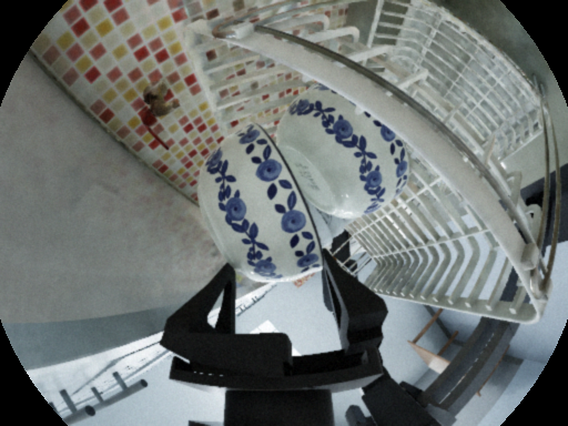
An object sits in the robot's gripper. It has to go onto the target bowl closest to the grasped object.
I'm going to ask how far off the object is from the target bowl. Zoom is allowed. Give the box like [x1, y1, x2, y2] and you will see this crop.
[150, 90, 360, 300]
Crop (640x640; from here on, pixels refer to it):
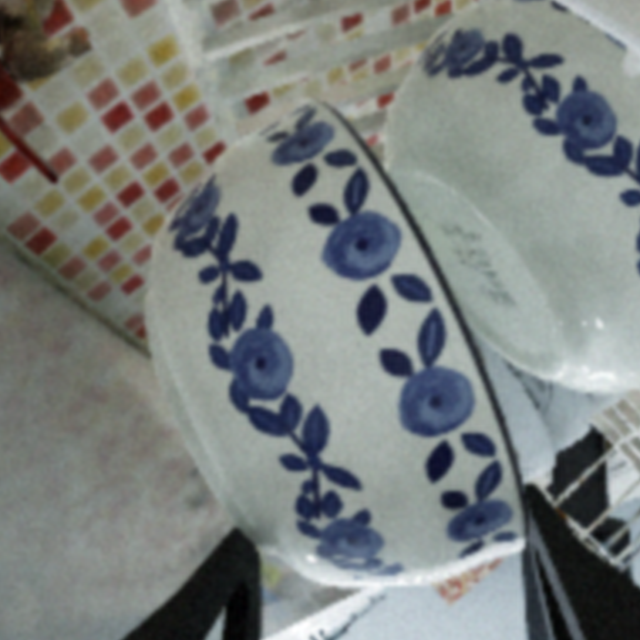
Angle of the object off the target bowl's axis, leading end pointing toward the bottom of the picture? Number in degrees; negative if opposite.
14
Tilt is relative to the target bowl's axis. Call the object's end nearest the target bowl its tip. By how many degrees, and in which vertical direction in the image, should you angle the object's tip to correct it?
14° up
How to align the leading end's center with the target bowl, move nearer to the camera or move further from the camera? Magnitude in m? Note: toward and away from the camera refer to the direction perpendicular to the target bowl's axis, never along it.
Unclear from this view: probably between 0.0110 m nearer and 0.0050 m further. A closer look or another angle would help.
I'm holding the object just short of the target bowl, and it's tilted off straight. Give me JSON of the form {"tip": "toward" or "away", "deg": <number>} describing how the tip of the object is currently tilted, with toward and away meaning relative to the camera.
{"tip": "toward", "deg": 2}
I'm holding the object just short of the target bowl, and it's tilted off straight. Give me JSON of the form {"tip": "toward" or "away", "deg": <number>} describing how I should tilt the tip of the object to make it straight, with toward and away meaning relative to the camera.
{"tip": "away", "deg": 2}
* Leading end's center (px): (407, 329)
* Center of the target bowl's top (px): (471, 275)
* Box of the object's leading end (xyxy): [308, 97, 532, 548]
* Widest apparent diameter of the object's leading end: 498 px
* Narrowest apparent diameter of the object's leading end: 86 px
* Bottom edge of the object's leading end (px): (506, 542)
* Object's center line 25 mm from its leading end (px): (335, 362)
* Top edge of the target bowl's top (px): (384, 169)
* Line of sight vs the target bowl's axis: 72°
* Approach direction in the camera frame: [0.77, -0.63, 0.14]
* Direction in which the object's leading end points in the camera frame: [0.90, -0.43, 0.12]
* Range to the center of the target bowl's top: 21.0 cm
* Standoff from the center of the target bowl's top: 0.0281 m
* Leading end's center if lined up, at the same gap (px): (405, 327)
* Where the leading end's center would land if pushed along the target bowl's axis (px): (472, 276)
